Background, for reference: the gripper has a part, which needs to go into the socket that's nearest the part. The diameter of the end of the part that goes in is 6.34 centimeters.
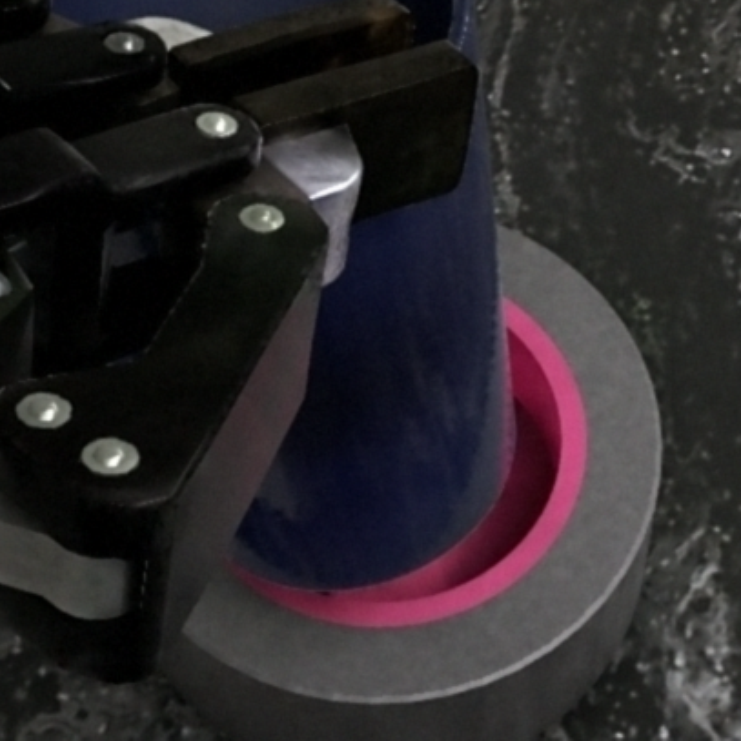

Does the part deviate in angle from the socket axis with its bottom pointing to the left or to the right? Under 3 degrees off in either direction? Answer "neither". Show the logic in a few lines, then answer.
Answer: Bottom at [352, 456]
50 mm back along its center line: [295, 274]
If it were straight, that would be at [343, 317]
The difference has a component of 46.8 px to the left
At about 6.14 px/mm, that's 46.8 / 6.14 = 7.6 mm
Its top leans asin(7.6 / 50) = 9° that way, so its bottom points to the right
=> Right
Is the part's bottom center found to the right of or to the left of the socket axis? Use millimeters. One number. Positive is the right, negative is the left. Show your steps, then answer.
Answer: Bottom at [352, 456], socket at [383, 437]
Gap along the axis ≈ 9.9 mm
Pushed straight in, it lands at [353, 480]
Its miss has a component of 32.0 px to the left
Scale that way ≈ 5.46 px/mm
Offset = 32.0 / 5.46 = 5.9 mm
=> -5.9
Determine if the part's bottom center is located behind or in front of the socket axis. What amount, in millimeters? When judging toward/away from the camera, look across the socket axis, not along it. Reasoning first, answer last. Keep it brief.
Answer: Bottom at [352, 456], socket at [383, 437]
Gap along the axis ≈ 9.9 mm
Pushed straight in, it lands at [353, 480]
Its miss has a component of 41.9 px toward the viewer
Scale that way ≈ 4.88 px/mm
Offset = 41.9 / 4.88 = 8.6 mm
=> 8.6 mm in front
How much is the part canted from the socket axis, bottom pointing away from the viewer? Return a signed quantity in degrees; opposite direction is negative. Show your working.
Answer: Bottom at [352, 456]
50 mm back along its center line: [295, 274]
If it were straight, that would be at [343, 317]
The difference has a component of 49.6 px away from the viewer
At about 5.27 px/mm, that's 49.6 / 5.27 = 9.4 mm
Its top leans asin(9.4 / 50) = 11° that way, so its bottom points toward the viewer
=> -11
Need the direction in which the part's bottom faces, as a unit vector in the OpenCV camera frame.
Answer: [0.12, 0.67, 0.73]
